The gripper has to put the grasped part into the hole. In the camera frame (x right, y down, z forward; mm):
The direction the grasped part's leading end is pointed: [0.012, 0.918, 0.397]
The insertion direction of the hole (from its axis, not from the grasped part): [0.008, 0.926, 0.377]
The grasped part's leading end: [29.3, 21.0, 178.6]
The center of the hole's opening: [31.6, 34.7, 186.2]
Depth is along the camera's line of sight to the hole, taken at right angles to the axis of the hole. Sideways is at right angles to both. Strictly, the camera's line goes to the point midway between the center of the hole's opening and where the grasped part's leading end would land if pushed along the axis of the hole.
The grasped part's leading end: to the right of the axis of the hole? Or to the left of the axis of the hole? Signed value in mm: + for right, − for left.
-1.8
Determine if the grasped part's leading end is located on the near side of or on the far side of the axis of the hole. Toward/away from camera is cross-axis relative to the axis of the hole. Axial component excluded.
Near side
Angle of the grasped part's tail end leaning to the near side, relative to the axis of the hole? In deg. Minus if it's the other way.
1
